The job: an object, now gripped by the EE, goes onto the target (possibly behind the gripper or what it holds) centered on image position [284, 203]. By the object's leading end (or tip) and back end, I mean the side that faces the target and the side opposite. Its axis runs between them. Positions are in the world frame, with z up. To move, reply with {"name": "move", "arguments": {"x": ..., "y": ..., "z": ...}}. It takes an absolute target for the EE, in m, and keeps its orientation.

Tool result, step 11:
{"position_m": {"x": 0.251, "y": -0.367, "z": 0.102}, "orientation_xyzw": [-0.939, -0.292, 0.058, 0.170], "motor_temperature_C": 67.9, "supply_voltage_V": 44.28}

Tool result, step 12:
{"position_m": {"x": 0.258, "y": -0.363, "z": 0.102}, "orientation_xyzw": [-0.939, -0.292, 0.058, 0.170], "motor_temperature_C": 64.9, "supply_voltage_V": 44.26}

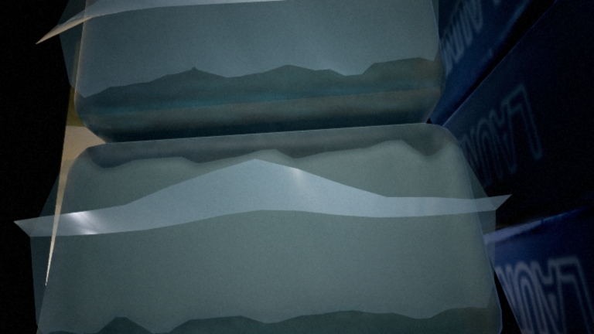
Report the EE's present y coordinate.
-0.363

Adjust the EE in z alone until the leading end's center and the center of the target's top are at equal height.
{"name": "move", "arguments": {"x": 0.258, "y": -0.363, "z": 0.096}}

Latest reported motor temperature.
64.9 C

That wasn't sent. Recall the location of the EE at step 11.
{"x": 0.251, "y": -0.367, "z": 0.102}
